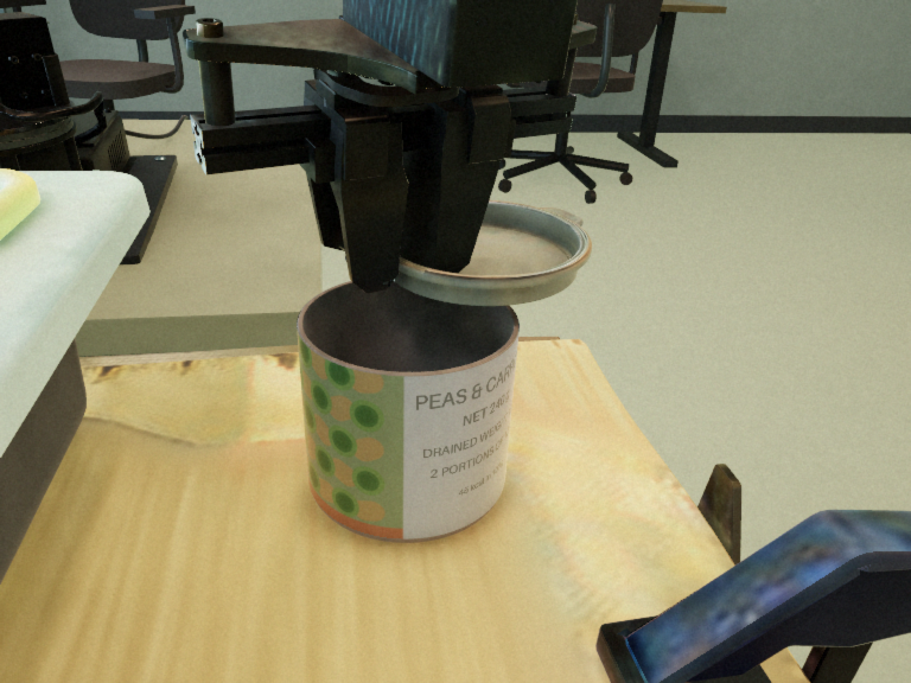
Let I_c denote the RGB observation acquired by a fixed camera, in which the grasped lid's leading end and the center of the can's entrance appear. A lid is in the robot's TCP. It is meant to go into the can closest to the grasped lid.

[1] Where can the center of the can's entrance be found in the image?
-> x=409, y=317
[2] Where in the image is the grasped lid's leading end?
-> x=480, y=263
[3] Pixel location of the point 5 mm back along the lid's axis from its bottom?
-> x=481, y=247
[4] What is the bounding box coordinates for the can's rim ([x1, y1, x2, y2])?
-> [302, 275, 513, 371]
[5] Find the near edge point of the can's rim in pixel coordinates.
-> x=401, y=371
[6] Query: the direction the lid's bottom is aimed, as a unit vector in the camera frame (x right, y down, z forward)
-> [-0.03, 0.87, 0.50]
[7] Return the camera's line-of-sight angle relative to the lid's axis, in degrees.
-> 67
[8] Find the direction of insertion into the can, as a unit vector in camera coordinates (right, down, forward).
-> [-0.04, 0.88, 0.48]
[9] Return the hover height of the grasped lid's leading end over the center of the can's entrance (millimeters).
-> 9
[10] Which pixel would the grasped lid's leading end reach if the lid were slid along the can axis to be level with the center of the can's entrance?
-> x=478, y=291
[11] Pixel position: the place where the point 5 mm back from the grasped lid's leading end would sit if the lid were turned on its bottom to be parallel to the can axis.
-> x=481, y=247
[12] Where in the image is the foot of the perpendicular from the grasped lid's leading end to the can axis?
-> x=409, y=287
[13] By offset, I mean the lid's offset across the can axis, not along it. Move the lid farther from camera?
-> No
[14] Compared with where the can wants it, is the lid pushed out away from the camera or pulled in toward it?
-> Pushed out
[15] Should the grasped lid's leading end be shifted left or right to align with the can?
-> Left
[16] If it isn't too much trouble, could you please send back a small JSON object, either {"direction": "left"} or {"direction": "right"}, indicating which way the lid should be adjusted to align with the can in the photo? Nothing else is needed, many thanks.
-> {"direction": "left"}
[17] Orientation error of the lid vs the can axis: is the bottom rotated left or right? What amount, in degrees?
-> 1° right
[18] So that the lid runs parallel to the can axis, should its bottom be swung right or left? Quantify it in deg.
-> 1° left
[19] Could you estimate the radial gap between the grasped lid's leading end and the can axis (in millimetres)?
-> 28
